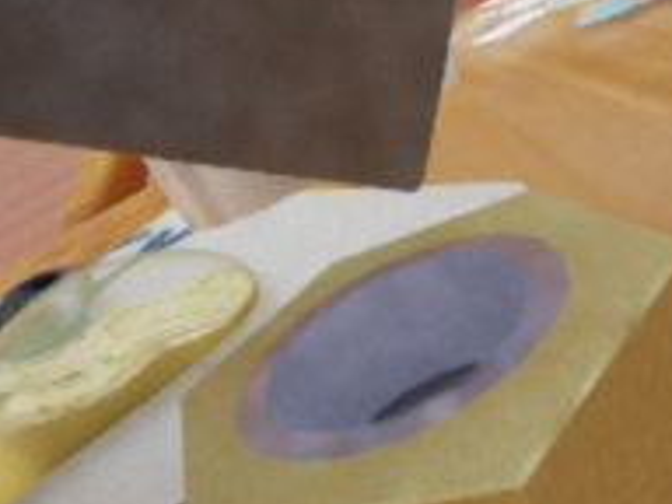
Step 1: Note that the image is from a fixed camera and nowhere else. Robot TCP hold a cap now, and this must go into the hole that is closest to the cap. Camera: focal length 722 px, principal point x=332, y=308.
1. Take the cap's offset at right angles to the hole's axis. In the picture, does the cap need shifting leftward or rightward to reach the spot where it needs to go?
It needs shifting leftward.
